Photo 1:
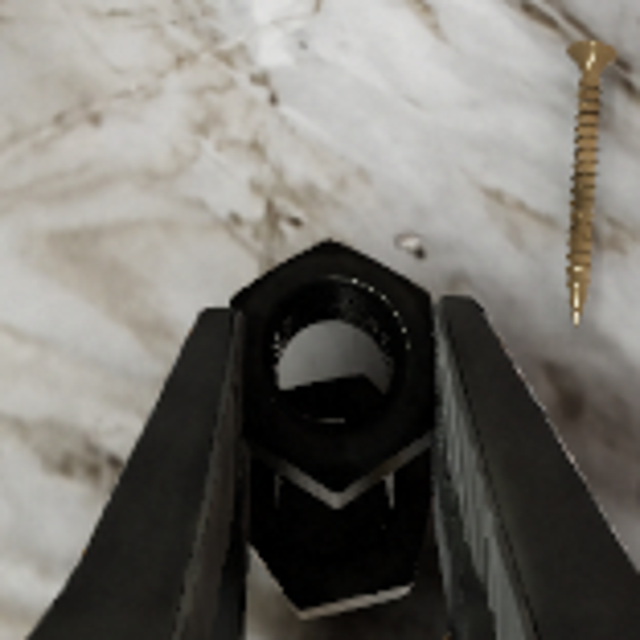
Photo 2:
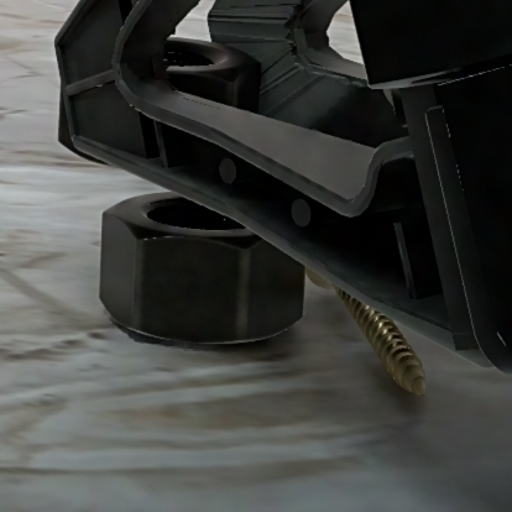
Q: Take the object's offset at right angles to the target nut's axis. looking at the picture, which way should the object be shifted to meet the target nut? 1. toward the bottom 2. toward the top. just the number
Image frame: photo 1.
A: 1
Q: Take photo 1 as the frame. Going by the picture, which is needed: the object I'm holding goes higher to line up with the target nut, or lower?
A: lower
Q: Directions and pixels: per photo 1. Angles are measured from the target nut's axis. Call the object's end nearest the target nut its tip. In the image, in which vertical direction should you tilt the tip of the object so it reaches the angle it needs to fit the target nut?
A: Down
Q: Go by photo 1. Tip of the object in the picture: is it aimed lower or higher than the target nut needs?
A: higher
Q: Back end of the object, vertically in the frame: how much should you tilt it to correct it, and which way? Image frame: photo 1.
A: 2°, up
